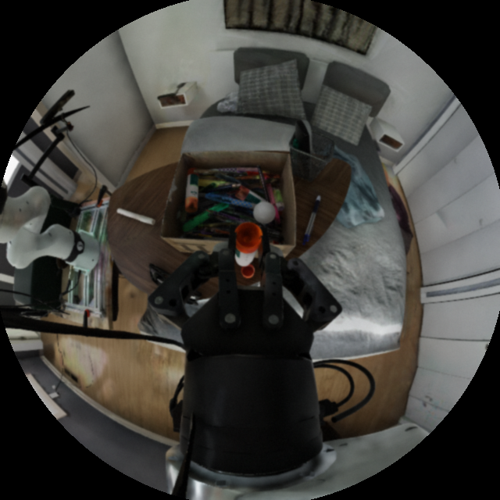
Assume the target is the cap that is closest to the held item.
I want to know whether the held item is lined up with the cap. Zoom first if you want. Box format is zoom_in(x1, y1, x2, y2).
zoom_in(200, 210, 300, 310)
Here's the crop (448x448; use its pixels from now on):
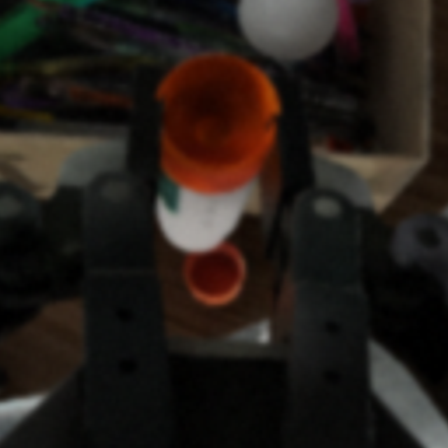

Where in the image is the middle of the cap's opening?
x=214, y=269

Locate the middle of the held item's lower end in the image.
x=195, y=215

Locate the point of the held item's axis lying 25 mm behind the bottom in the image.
x=199, y=197

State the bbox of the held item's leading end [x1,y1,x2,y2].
[159, 181, 231, 251]

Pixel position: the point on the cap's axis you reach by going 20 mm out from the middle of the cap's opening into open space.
x=213, y=261

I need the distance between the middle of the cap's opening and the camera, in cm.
34.6 cm

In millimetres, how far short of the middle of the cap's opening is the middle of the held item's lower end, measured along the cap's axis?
Hard to tell from nearly end-on: about 72 to 108 mm. A side view would settle it.

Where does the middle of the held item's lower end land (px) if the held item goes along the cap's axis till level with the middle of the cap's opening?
x=204, y=260

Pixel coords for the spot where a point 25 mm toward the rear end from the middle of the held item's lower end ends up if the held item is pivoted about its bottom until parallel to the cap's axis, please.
x=192, y=197

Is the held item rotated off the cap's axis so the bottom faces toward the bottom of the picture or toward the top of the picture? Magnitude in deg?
0 degrees

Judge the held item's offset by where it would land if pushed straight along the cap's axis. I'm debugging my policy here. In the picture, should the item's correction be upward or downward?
Downward

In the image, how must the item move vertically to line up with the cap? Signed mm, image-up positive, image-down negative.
-3.9 mm

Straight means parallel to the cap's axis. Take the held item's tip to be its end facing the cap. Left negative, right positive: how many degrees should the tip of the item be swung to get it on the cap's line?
5°

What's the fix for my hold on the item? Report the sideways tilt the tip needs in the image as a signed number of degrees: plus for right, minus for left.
5°
